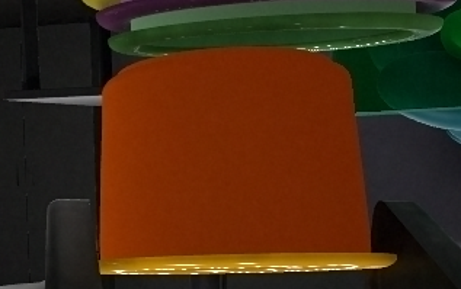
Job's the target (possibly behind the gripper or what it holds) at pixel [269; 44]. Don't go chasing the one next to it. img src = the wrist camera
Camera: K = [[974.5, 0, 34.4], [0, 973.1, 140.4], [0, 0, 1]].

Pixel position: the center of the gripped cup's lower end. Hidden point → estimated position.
(223, 72)
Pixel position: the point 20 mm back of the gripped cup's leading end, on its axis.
(228, 187)
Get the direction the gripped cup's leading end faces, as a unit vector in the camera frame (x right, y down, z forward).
[-0.02, -0.99, 0.15]
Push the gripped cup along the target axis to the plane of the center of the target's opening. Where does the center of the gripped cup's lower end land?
(222, 46)
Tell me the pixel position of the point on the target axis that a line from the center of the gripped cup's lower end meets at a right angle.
(270, 70)
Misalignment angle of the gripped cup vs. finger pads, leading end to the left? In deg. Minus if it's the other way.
1
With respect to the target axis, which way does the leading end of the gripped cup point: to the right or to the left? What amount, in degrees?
1 deg left
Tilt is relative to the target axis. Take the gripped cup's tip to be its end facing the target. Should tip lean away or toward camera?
toward
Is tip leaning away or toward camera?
away
